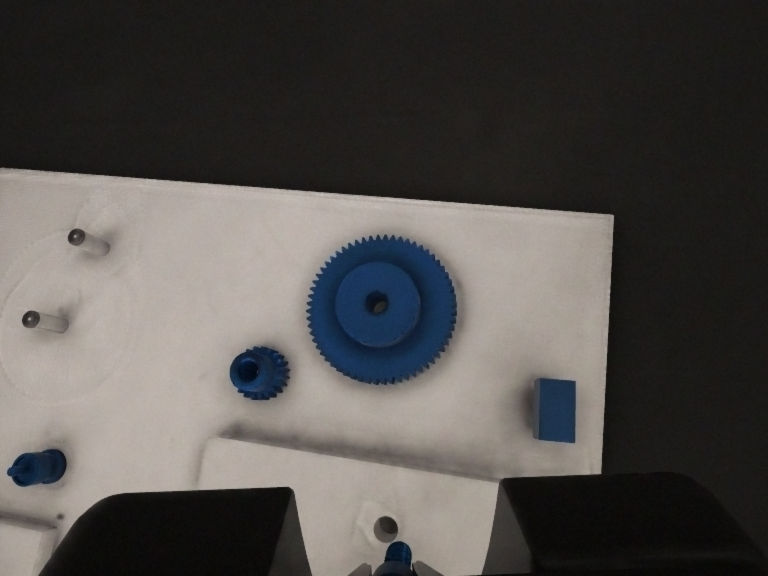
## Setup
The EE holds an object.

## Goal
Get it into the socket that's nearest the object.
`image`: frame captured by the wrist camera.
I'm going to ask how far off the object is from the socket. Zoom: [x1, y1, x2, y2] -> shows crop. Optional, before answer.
[360, 456, 480, 576]
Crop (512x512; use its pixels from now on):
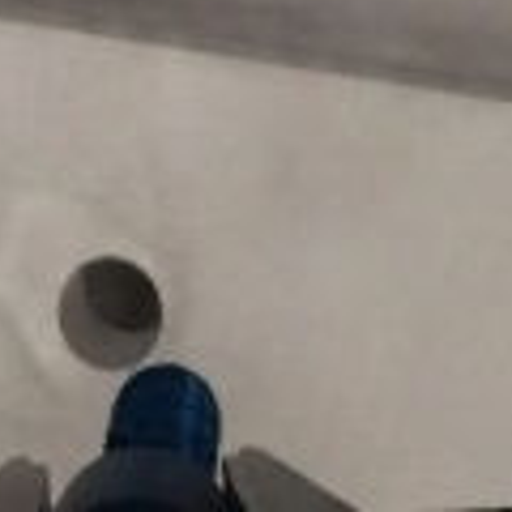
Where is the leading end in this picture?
x=166, y=416
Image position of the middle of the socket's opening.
x=109, y=313
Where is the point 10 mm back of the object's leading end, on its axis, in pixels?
x=157, y=475
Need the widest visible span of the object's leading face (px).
114
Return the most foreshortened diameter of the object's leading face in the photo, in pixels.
106
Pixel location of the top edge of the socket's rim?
x=109, y=257
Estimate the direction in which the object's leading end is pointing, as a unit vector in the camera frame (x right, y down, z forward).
[0.10, 0.09, 0.99]
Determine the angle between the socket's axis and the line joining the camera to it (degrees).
14
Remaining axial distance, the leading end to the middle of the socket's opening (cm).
Unclear when looking along the axis: about 1.70 to 3.90 cm. A look from the side would help.
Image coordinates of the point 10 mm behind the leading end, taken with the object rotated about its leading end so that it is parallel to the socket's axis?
x=151, y=454
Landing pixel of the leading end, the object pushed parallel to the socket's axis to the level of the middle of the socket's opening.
x=197, y=342
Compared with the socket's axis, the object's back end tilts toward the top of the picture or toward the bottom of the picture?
down
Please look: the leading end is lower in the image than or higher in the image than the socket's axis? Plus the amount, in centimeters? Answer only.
0.20 cm lower
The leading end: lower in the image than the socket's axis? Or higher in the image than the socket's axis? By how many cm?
0.20 cm lower
